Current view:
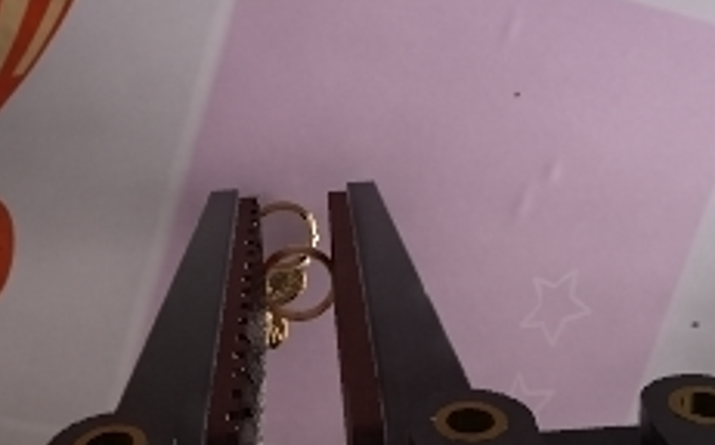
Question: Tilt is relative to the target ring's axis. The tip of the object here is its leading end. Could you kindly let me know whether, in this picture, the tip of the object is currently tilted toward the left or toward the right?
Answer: The tip is tilted toward the right.
